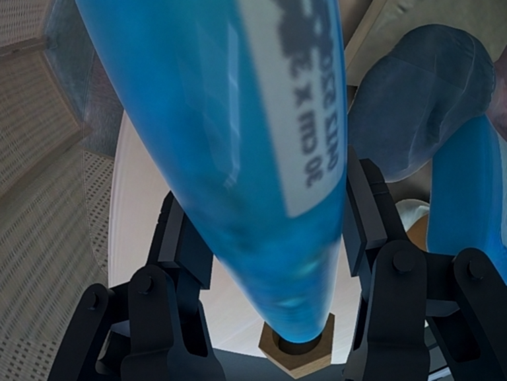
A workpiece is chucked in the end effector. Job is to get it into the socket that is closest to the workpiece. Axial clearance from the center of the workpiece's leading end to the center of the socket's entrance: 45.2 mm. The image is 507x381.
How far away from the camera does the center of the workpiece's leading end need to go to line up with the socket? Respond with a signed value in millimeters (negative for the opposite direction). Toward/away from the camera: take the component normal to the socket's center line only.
5.7
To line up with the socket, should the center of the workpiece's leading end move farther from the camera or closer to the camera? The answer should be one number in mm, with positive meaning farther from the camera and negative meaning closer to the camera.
5.7
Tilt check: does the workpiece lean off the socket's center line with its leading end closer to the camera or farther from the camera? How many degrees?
Farther, 10 degrees
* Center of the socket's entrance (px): [297, 331]
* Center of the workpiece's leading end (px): [299, 317]
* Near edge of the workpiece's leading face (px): [307, 341]
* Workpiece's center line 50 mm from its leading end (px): [295, 299]
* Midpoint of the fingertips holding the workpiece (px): [269, 184]
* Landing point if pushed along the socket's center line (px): [304, 335]
